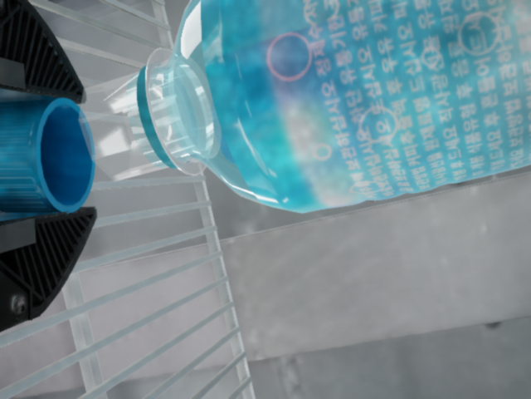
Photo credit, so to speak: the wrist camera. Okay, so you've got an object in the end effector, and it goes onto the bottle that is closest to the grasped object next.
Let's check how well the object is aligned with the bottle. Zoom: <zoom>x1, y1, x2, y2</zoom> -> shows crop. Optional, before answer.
<zoom>0, 30, 260, 290</zoom>
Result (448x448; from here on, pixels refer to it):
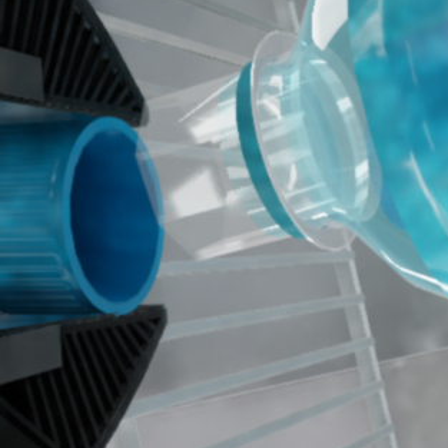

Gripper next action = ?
Swing the object's rear end 13° down in the image and 3° farther from the camera, pivoting on its leading end. Shift the object 3 mm up in the image and 5 mm closer to the camera. Then slide it straight on.
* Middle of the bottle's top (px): (186, 177)
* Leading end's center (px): (118, 216)
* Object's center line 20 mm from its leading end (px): (5, 220)
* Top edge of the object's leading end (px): (105, 115)
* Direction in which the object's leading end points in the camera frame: [0.98, -0.02, -0.20]
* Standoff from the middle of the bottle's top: 16 mm
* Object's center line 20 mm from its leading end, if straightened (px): (16, 245)
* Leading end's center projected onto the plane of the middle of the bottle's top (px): (206, 191)
